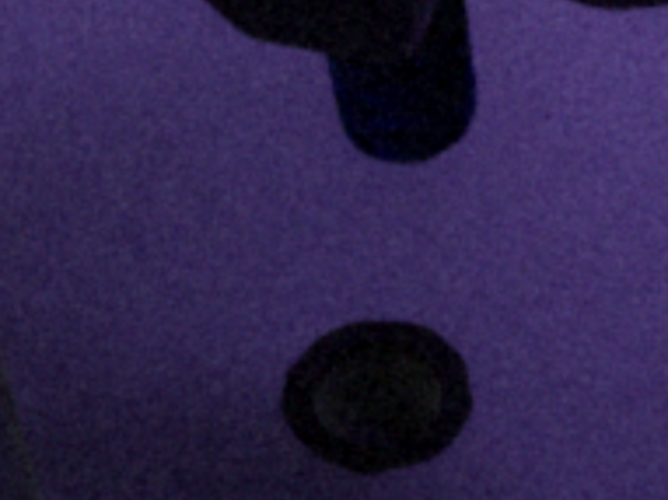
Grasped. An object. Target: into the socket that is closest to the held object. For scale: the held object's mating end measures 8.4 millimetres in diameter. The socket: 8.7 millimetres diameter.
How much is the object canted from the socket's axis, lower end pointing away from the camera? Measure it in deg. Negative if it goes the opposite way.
9
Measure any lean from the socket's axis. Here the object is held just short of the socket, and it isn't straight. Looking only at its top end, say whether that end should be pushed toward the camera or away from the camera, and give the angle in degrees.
Away from the camera, 9°
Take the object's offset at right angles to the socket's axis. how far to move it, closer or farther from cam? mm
closer, 1.0 mm
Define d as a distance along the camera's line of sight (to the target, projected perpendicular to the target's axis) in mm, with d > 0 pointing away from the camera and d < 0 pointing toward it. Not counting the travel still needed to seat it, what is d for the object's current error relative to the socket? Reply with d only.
1.0
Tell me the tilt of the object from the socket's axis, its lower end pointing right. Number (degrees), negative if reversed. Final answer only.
2
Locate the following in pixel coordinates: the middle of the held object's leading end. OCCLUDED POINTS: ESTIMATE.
(408, 106)
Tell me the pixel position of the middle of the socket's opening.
(377, 394)
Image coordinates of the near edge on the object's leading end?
(415, 167)
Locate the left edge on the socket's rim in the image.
(312, 400)
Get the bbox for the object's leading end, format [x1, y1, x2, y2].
[338, 47, 477, 167]
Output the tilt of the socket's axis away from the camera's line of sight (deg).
34
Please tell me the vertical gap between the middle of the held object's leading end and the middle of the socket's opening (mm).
28.7
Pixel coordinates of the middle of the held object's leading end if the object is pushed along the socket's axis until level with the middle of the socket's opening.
(430, 377)
